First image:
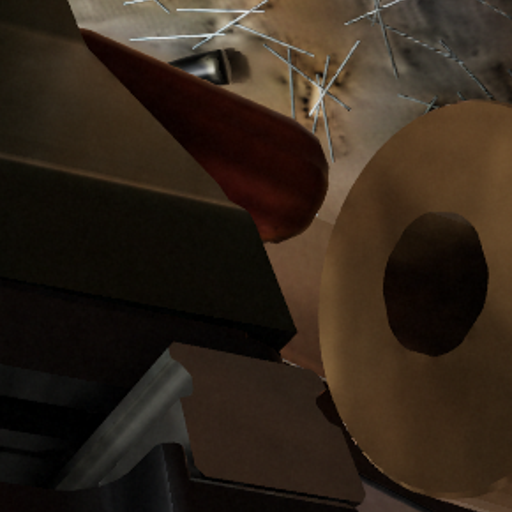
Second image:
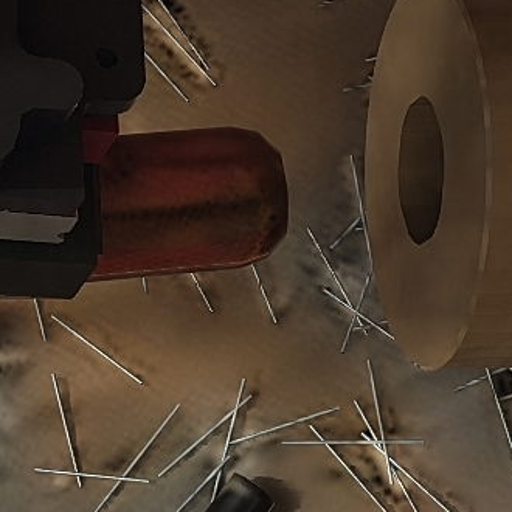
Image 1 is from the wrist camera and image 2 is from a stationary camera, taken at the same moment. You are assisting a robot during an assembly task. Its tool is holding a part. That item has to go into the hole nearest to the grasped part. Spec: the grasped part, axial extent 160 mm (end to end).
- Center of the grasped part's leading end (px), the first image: (313, 199)
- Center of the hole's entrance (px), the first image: (431, 281)
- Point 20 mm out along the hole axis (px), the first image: (309, 240)
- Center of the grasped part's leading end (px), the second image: (288, 192)
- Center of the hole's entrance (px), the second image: (420, 170)
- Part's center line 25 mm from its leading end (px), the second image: (116, 207)
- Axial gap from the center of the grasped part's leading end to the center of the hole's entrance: 17.5 mm
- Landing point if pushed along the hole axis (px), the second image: (403, 192)
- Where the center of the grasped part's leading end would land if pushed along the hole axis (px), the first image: (413, 233)

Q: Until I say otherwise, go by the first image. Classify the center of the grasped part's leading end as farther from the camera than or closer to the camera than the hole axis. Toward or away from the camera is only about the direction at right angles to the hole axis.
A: Farther

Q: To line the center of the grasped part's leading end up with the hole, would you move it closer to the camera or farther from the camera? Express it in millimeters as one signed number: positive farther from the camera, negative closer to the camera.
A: -6.4

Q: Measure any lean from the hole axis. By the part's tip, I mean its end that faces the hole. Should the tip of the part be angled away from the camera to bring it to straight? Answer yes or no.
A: yes

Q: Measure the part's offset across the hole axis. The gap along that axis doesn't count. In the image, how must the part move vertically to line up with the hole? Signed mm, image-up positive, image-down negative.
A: -6.0 mm

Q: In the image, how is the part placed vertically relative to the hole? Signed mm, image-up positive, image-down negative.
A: +6.0 mm
